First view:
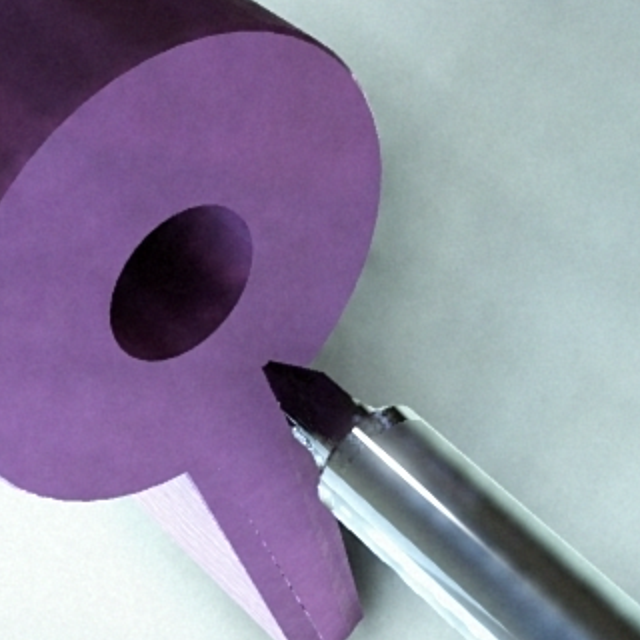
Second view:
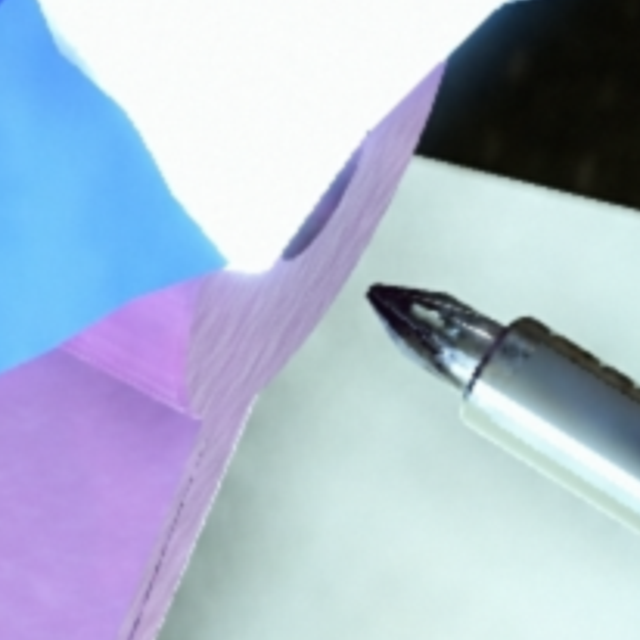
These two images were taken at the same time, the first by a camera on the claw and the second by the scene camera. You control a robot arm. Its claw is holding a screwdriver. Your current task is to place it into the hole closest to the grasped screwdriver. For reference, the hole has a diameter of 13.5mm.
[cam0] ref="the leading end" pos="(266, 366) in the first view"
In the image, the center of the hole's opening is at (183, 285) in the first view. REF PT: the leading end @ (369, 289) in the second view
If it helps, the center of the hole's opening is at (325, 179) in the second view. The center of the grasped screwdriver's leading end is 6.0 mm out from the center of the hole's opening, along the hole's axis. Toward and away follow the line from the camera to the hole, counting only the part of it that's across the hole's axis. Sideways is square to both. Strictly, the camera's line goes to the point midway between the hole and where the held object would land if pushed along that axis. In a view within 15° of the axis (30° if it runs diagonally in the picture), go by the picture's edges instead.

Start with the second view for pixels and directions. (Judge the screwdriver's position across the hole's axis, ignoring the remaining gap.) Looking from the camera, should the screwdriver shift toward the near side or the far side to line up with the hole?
Near side

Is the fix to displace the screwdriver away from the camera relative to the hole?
No

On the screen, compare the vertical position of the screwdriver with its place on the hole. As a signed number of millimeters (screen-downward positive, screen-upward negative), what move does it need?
-5.8 mm

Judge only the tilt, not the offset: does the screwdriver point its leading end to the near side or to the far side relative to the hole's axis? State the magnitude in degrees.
1 degree to the near side
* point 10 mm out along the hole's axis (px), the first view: (266, 353)
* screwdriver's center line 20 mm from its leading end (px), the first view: (447, 529)
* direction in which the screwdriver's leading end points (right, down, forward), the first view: [-0.62, -0.60, 0.50]
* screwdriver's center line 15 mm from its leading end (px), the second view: (536, 393)
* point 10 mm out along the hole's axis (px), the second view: (441, 238)
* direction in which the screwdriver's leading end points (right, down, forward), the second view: [-0.82, -0.53, 0.22]
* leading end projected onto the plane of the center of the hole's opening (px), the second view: (301, 253)
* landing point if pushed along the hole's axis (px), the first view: (219, 327)

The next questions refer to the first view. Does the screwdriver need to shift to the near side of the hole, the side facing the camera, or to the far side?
near

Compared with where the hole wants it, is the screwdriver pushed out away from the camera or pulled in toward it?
Pushed out
